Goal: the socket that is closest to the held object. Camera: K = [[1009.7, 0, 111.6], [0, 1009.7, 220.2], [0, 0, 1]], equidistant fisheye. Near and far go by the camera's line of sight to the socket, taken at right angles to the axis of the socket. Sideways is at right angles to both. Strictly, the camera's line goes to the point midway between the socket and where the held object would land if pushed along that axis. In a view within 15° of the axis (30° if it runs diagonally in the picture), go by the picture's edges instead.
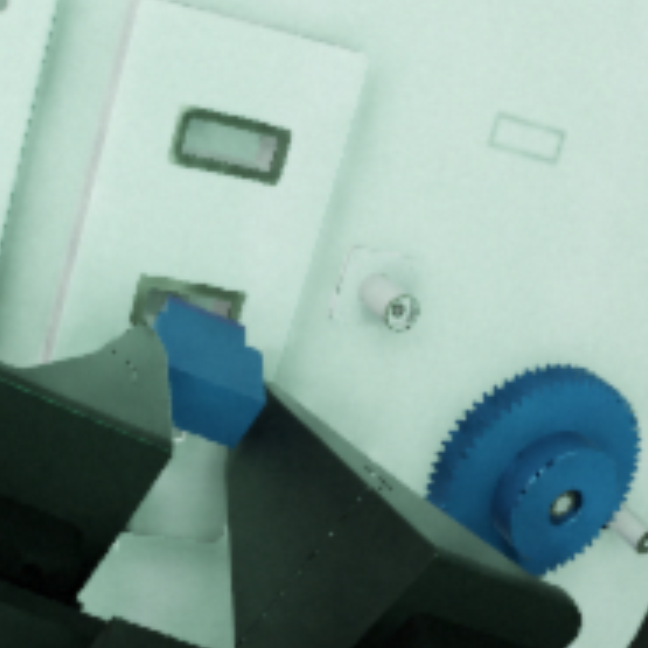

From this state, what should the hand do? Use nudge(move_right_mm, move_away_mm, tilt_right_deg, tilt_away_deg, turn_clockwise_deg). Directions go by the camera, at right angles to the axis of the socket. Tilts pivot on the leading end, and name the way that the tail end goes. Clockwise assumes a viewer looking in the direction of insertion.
nudge(-1.6, 2.5, 17, -1, -6)
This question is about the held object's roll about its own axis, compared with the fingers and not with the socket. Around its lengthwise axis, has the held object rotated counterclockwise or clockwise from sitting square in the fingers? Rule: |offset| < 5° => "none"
none
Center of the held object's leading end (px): (199, 325)
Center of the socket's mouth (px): (184, 316)
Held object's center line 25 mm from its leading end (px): (197, 400)
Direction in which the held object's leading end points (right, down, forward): [0.09, -0.44, 0.89]
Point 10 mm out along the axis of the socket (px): (195, 335)
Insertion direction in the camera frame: [-0.16, -0.28, 0.95]
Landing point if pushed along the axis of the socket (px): (185, 303)
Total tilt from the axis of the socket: 17.1°
